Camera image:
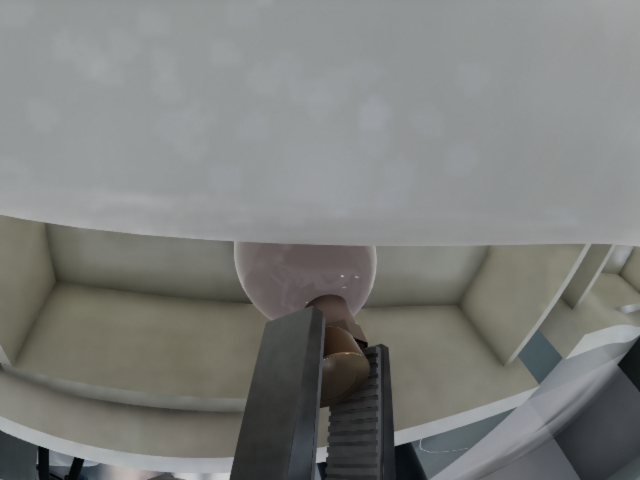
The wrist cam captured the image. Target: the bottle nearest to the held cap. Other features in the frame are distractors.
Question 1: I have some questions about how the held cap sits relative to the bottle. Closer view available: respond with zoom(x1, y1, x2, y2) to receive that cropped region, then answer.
zoom(200, 260, 380, 440)
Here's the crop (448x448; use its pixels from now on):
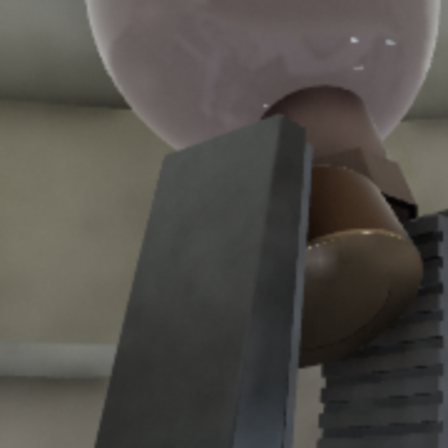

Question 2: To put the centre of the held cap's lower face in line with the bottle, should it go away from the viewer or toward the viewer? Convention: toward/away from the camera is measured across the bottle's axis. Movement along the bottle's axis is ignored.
away

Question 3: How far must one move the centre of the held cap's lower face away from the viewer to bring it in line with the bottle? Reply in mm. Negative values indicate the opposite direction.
11.4

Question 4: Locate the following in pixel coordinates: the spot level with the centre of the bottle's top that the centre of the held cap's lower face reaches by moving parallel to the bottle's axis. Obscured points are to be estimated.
(286, 216)

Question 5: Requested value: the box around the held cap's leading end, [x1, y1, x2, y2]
[197, 162, 382, 301]

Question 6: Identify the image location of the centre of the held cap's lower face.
(292, 237)

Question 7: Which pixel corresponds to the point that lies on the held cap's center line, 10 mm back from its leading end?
(317, 285)

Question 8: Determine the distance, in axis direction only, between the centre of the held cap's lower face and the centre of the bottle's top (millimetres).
4.1

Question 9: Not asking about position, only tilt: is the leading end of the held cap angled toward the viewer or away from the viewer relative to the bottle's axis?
away

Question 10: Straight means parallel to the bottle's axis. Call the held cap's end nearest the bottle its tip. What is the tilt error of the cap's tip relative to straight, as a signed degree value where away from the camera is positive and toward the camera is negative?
+3.1°

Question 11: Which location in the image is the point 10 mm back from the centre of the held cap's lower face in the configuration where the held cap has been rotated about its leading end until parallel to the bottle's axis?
(309, 290)

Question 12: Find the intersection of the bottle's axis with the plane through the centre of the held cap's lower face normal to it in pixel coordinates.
(359, 259)

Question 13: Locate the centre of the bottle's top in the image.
(352, 240)

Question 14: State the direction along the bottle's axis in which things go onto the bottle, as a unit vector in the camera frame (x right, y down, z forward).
[-0.23, -0.51, 0.83]

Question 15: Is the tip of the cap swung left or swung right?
It's swung left.

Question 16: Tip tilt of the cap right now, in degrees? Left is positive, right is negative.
+7.6°

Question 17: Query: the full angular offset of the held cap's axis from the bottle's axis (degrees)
8.1
